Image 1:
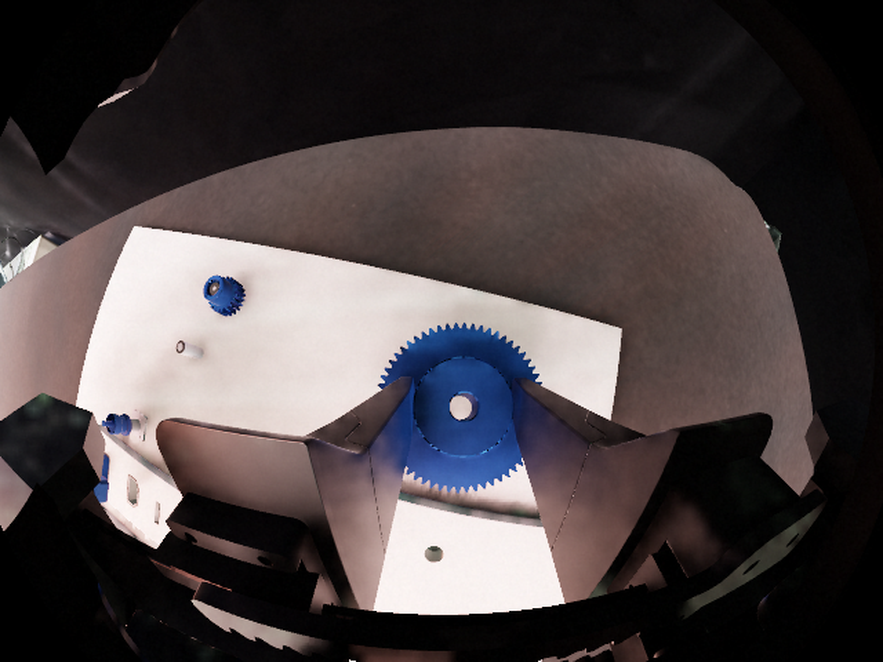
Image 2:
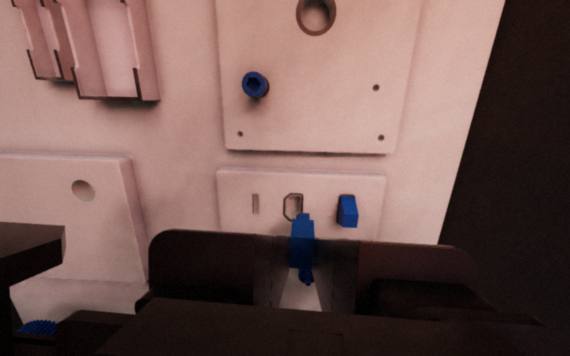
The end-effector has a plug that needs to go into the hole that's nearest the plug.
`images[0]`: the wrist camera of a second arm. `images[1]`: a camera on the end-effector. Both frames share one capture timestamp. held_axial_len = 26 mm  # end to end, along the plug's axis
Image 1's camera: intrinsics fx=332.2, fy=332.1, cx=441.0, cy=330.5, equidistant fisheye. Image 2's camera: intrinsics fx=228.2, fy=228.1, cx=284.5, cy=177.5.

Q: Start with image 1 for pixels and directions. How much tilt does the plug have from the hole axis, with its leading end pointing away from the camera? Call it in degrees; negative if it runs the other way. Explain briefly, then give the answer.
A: If it were straight, the plug would be seen about 58° from end-on
It's seen about 54° from end-on
Its tail end leans 58 - 54 = 4° towards the camera, so its leading end points away from the camera
Answer: 4
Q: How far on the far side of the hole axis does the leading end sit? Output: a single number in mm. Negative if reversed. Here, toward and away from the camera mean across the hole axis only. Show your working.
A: Image 1: leading end at (105, 490), hole at (132, 492)
Image 2: leading end at (302, 224), hole at (292, 207)
Let g be the gap along the axis, d the offset away from image 1's camera, and s the offset downward in image 1
s ≈ -3.9 mm
In image 1 it looks 20.1 mm out along the axis: 0.81 g + 0.59 d + 0.01 s = 20.1
In image 2 it looks 6.3 mm across the axis (right is positive): 0.84 d - 0.55 s = 6.3
Solving: g = 21.3 mm, d = 4.9 mm
Answer: 4.9
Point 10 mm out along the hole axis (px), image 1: (122, 493)
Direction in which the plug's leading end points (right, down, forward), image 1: [-0.06, 0.33, 0.94]
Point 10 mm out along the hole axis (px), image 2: (292, 214)
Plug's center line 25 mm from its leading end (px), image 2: (301, 252)
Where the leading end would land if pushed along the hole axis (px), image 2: (301, 208)
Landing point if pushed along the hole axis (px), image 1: (127, 487)
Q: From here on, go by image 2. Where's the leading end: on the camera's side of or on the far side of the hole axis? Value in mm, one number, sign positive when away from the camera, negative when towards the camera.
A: 0.8
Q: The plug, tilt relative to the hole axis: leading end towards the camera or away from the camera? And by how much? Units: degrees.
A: Towards, 5°
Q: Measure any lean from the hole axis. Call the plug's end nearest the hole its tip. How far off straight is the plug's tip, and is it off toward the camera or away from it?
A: 5°, toward the camera
